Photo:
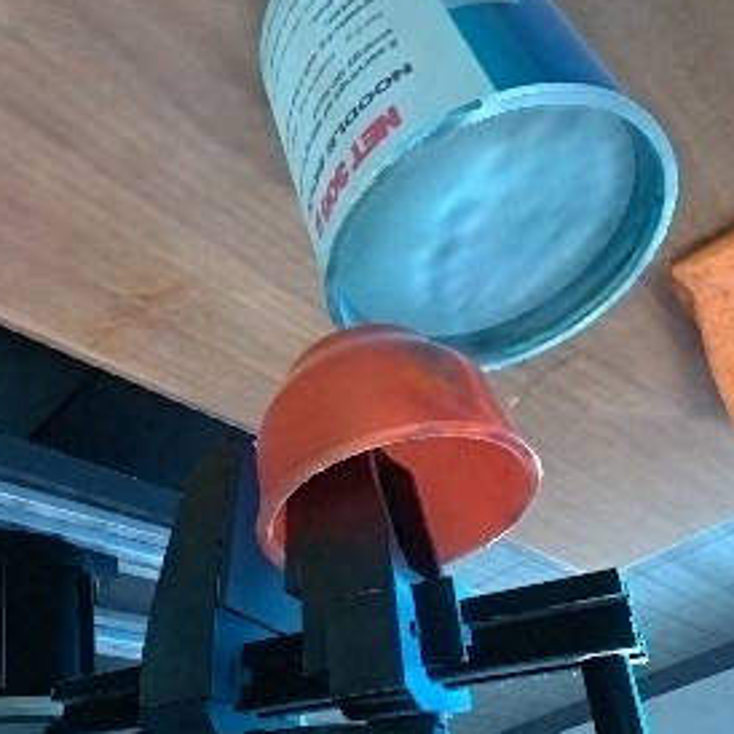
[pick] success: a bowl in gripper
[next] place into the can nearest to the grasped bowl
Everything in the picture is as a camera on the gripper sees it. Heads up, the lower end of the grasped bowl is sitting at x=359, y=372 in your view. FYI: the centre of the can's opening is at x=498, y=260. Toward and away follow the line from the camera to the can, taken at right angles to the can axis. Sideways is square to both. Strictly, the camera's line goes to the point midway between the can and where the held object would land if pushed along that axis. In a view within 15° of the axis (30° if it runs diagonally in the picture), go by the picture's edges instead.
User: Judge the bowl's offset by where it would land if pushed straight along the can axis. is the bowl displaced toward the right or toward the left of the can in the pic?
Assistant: toward the left
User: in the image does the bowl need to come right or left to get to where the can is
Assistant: right
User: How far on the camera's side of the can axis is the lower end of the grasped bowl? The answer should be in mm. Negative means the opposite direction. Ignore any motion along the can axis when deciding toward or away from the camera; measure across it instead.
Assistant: -3.3
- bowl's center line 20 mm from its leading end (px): x=383, y=459
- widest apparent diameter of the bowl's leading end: 154 px
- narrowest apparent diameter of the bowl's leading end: 98 px
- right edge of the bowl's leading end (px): x=431, y=343
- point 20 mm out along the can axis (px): x=538, y=340
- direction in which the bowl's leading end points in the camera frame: [-0.16, -0.80, 0.58]
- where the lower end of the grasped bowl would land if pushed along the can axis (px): x=348, y=338
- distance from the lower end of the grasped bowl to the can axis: 30.9 mm
